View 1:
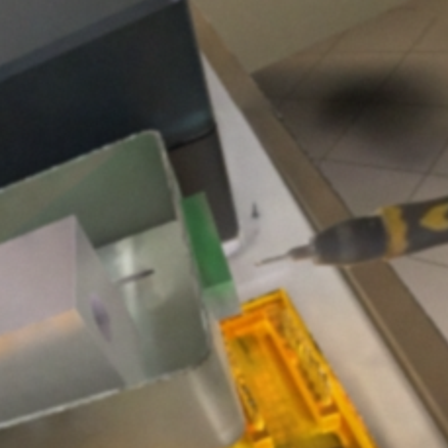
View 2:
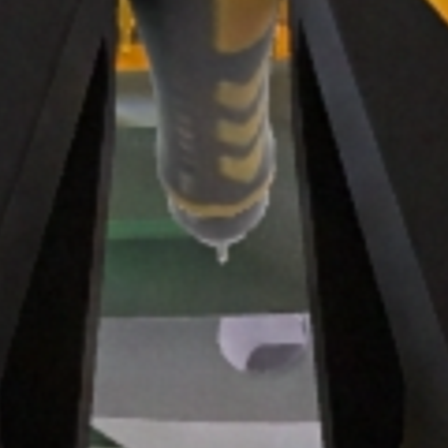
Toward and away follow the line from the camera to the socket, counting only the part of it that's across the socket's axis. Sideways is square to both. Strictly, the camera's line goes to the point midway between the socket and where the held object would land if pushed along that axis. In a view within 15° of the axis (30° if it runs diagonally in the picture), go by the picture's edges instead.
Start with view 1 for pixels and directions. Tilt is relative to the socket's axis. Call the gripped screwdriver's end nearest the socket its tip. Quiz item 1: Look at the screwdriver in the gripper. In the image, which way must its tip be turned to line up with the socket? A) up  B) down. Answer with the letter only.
B
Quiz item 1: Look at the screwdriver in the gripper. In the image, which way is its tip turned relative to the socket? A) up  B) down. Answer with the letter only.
A
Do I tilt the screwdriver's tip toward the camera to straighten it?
Yes.
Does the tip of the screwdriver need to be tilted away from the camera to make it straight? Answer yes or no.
no
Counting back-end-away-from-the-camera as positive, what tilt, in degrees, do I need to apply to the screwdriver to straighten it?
3 degrees
